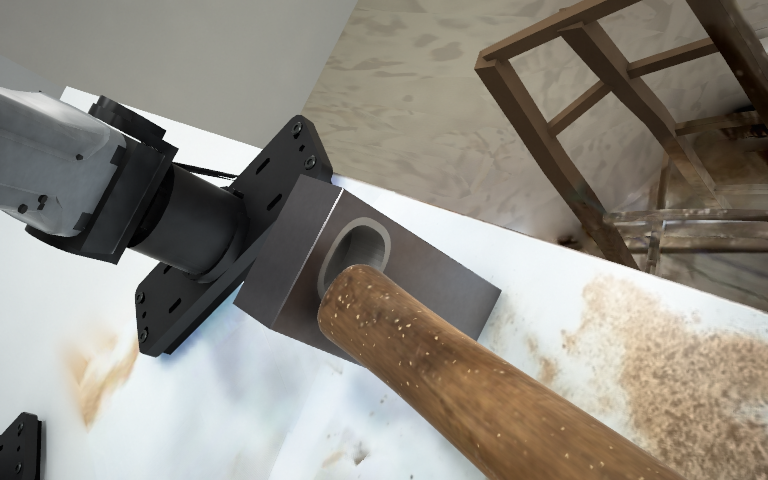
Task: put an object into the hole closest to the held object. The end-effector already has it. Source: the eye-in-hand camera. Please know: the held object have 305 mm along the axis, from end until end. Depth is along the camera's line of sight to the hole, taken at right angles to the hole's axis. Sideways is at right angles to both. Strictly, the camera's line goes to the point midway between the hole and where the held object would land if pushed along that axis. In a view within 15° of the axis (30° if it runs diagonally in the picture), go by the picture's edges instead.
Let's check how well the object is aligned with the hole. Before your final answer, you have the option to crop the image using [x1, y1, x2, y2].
[200, 10, 670, 480]
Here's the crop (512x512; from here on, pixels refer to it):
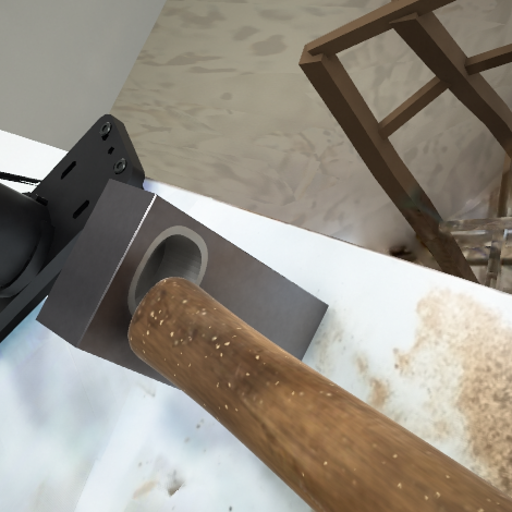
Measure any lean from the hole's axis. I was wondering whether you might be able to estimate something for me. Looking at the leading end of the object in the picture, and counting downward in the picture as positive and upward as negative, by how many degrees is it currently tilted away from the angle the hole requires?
-5.5°
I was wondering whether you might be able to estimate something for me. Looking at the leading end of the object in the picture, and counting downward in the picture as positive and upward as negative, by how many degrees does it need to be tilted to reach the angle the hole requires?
+5.5°
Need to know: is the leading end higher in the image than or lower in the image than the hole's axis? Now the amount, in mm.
Lower, 12.9 mm
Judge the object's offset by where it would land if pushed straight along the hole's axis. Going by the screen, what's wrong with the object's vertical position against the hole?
It's low
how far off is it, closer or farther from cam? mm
closer, 2.7 mm
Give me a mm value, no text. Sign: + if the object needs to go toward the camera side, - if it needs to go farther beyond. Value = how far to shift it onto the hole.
-2.7
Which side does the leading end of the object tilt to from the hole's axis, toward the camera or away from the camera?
Away
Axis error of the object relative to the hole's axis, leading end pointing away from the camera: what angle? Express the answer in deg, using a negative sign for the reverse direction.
5.5
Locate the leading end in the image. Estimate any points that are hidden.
(158, 313)
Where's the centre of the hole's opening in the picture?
(169, 278)
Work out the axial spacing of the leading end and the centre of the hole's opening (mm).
6.5 mm
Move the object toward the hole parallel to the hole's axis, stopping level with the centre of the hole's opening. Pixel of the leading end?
(147, 308)
